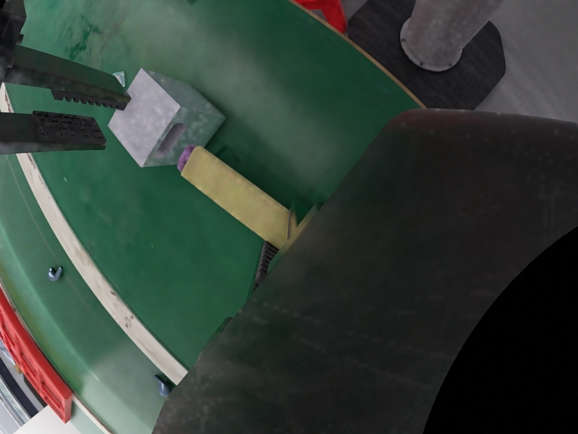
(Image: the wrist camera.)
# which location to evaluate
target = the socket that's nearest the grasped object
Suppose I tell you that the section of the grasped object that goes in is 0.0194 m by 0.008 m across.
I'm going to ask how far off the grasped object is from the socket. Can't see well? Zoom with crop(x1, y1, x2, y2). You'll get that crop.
crop(110, 90, 320, 300)
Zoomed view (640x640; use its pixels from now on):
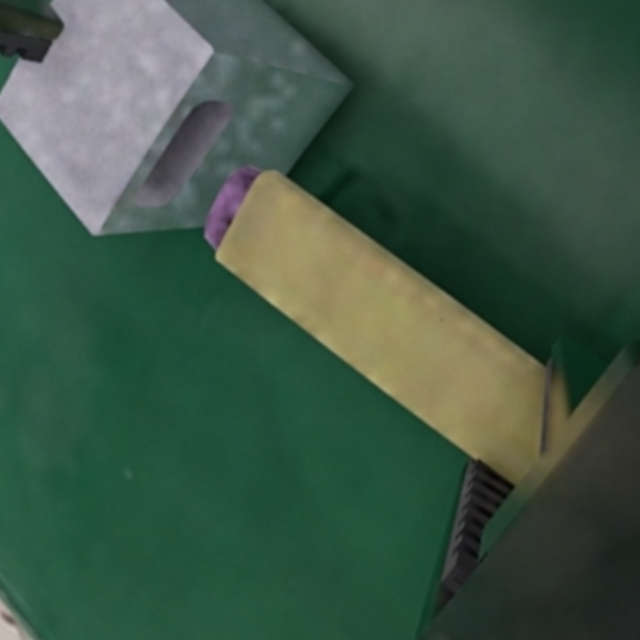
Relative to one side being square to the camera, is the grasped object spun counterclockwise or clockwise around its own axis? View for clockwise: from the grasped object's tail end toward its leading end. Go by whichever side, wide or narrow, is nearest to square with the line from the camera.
counterclockwise
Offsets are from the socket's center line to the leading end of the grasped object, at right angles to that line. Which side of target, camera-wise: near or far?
Far.
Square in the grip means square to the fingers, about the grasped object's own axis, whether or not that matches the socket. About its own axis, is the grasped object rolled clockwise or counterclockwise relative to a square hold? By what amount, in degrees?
clockwise, 1°
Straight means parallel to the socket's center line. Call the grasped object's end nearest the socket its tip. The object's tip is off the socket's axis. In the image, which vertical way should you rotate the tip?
Up
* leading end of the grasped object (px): (223, 197)
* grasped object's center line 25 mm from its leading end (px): (324, 274)
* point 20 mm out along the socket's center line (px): (249, 224)
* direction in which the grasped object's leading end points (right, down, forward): [-0.80, -0.59, 0.02]
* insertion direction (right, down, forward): [-0.71, -0.70, 0.03]
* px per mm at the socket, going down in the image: 5.4
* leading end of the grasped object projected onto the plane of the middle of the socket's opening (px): (186, 158)
